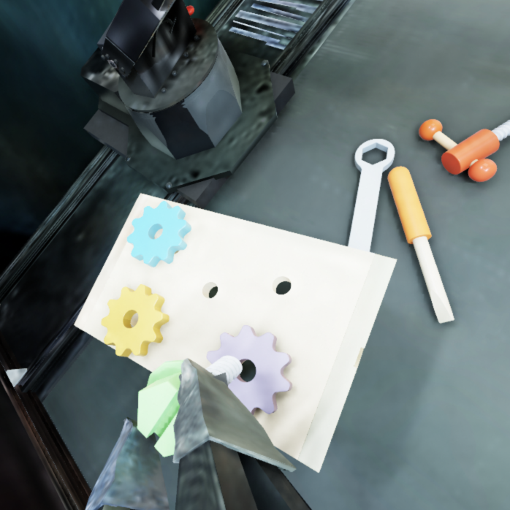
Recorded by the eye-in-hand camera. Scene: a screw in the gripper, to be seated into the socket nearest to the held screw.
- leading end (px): (232,365)
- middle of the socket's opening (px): (245,370)
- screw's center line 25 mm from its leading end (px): (211,383)
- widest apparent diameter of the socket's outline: 23 px
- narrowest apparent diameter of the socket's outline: 21 px
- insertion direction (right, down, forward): [0.37, 0.30, 0.88]
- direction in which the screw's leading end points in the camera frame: [0.42, -0.06, 0.91]
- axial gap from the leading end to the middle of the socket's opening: 28.7 mm
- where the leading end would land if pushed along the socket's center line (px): (248,367)
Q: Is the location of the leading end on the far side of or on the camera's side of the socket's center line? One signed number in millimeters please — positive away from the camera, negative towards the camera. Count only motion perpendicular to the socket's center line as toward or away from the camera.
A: -2.2
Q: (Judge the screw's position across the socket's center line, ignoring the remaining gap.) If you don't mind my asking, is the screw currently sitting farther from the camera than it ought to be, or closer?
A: closer
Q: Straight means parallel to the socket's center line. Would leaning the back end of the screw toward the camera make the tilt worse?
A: No
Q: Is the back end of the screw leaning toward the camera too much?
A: No
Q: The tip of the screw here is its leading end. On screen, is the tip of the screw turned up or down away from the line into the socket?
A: up
